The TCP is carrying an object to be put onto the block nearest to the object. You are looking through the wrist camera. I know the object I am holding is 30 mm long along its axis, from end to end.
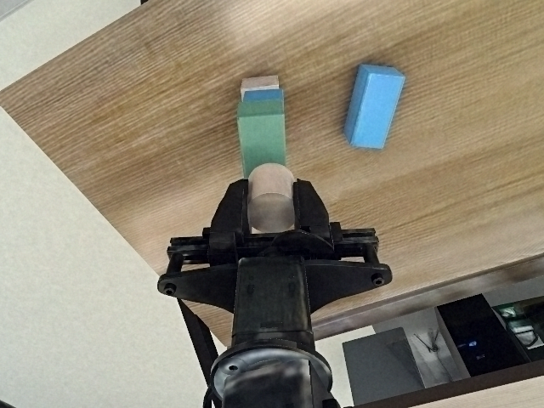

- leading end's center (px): [271, 182]
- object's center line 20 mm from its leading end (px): [271, 202]
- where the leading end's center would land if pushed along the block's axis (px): [270, 161]
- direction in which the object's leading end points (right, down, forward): [-0.01, -0.61, 0.79]
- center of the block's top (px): [263, 159]
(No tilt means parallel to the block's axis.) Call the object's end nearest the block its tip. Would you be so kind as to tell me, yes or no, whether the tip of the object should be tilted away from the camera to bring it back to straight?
Yes
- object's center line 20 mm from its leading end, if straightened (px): [271, 201]
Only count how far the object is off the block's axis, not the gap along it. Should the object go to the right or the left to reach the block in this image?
The left
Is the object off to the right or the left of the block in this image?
The right
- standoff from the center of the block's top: 27.9 mm
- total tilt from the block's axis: 3°
